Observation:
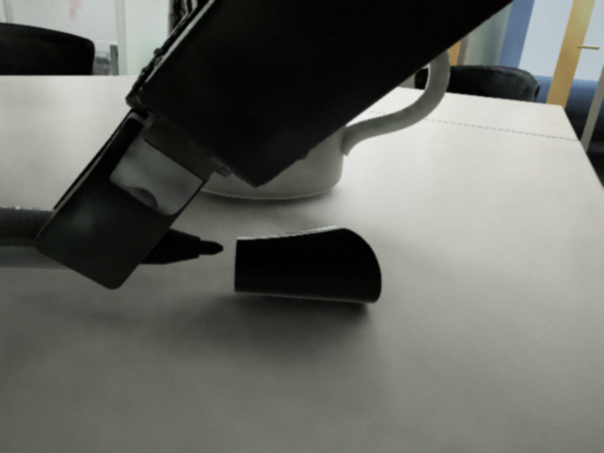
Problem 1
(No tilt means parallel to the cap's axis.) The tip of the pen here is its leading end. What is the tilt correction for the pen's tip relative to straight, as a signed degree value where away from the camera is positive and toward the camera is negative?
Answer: -13°
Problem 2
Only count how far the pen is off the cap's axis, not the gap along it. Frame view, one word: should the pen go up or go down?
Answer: down
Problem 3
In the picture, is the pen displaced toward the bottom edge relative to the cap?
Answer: No
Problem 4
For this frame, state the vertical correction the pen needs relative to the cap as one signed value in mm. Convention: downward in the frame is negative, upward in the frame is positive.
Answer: -4.5 mm
